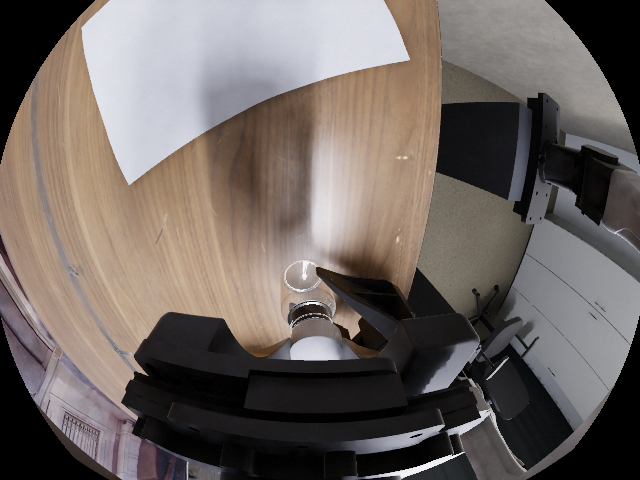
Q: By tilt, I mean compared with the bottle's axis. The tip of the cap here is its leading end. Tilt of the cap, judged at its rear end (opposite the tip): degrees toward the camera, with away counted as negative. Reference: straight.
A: 8.6°

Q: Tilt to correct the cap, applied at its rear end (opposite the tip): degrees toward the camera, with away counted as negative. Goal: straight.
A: -8.6°

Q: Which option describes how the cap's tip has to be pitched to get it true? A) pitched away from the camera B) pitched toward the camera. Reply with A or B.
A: B

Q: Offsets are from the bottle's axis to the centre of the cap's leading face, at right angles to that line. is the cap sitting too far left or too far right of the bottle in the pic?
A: too far right

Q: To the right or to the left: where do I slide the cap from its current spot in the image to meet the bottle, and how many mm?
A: To the left, 2.6 mm

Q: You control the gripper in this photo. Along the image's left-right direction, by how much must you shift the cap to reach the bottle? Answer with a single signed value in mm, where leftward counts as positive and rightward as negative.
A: +2.6 mm

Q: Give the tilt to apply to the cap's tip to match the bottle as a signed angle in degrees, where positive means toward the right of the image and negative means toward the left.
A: -7.2°

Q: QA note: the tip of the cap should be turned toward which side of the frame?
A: Left

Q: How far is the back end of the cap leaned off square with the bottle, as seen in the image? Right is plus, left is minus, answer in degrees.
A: -7.2°
